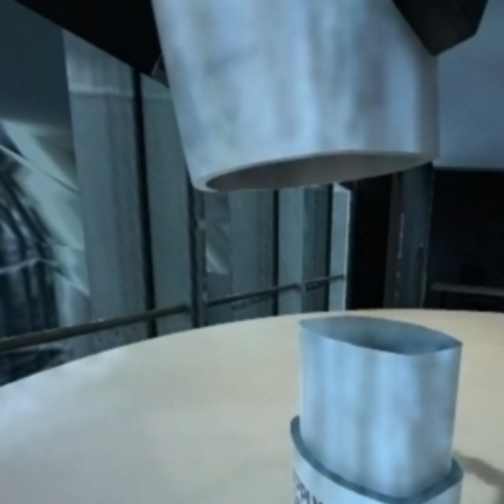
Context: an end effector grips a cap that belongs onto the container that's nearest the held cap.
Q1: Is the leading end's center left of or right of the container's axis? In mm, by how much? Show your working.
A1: Leading end at (302, 178), container at (372, 329)
Gap along the axis ≈ 27.4 mm
Pushed straight on, it lands at (303, 346)
Its miss has a component of 68.1 px left
Scale that way ≈ 5.15 px/mm
Offset = 68.1 / 5.15 = 13.2 mm
Final answer: left, 13.2 mm
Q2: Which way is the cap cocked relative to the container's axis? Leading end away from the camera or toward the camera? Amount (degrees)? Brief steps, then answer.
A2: If it were straight, the cap would be seen about 99° from end-on
It's seen about 96° from end-on
Its rear end leans 99 - 96 = 3° toward the camera, so its leading end points away from the camera
Final answer: away, 3°
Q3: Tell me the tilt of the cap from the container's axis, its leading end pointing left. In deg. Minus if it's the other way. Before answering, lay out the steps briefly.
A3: Leading end at (302, 178)
20 mm back along its center line: (281, 27)
If it were straight, that would be at (302, 33)
The difference has a component of 19.6 px left
At about 7.12 px/mm, that's 19.6 / 7.12 = 2.8 mm
Its rear end leans asin(2.8 / 20) = 8° that way, so its leading end points right
Final answer: -8
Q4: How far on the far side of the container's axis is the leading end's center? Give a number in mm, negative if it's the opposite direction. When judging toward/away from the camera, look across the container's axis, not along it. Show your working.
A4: Leading end at (302, 178), container at (372, 329)
Gap along the axis ≈ 27.4 mm
Pushed straight on, it lands at (303, 346)
Its miss has a component of 18.6 px toward the camera
Scale that way ≈ 1.22 px/mm
Offset = 18.6 / 1.22 = 15.2 mm
Final answer: -15.2
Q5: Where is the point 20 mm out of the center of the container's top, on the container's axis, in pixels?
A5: (376, 234)
